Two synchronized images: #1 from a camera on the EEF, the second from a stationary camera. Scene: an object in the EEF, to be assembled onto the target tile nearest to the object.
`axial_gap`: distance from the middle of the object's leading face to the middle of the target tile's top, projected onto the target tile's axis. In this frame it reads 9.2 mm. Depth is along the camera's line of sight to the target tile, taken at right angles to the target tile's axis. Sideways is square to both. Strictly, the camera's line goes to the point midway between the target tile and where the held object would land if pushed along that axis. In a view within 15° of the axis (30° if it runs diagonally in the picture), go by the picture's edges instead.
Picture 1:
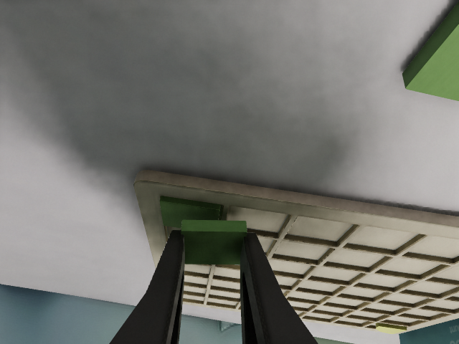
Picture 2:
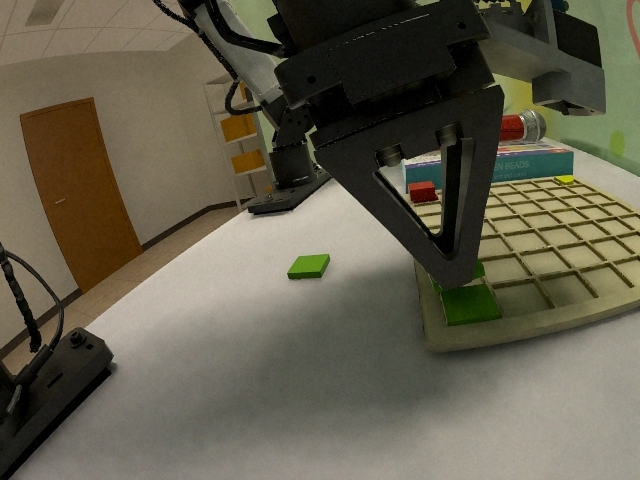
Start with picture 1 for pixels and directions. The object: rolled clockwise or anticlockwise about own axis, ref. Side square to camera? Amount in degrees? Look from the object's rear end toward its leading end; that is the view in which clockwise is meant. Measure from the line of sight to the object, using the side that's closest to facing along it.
1° clockwise
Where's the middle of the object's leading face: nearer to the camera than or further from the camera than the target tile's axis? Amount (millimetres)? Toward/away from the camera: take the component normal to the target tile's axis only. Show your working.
Picture 1: leading end at x=213, y=237, target tile at x=189, y=218
Picture 2: leading end at x=454, y=273, target tile at x=468, y=301
Let g be the gap along the axis, d the offset away from picture 1's camera, and s the offset to the right in picture 1
s ≈ 11.5 mm
In picture 1 it looks 6.0 mm out along the axis: 0.91 g + 0.41 d - 0.02 s = 6.0
In picture 2 it looks -7.7 mm across the axis (right is positive): 0.98 d - 0.22 s = -7.7
Solving: g = 9.2 mm, d = -5.3 mm
Answer: 5.3 mm nearer
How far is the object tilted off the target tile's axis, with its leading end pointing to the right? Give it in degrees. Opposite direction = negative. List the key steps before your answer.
Leading end at x=213, y=237
10 mm back along its center line: x=213, y=259
If it were straight, that would be at x=210, y=261
The difference has a component of 2.7 px to the right
At about 2.52 px/mm, that's 2.7 / 2.52 = 1.1 mm
Its rear end leans asin(1.1 / 10) = 6° that way, so its leading end points to the left
Answer: -6
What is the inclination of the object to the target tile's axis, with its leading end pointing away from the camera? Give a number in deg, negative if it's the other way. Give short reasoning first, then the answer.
If it were straight, the object would be seen about 68° from end-on
It's seen about 57° from end-on
Its rear end leans 68 - 57 = 11° nearer to the camera, so its leading end points further from the camera
Answer: 11
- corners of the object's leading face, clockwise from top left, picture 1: x=181, y=219, x=246, y=220, x=241, y=254, x=184, y=253
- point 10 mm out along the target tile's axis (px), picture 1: x=185, y=239
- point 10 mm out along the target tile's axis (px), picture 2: x=469, y=283
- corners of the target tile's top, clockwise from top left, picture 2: x=439, y=289, x=486, y=282, x=501, y=314, x=447, y=322
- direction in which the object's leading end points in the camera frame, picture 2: [0.39, 0.89, 0.21]
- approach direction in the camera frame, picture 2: [0.23, 0.90, 0.38]
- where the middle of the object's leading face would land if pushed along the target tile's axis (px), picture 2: x=454, y=288
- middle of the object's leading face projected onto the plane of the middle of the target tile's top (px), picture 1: x=216, y=217
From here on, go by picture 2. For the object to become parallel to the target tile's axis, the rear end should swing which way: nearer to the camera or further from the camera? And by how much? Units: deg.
4° nearer
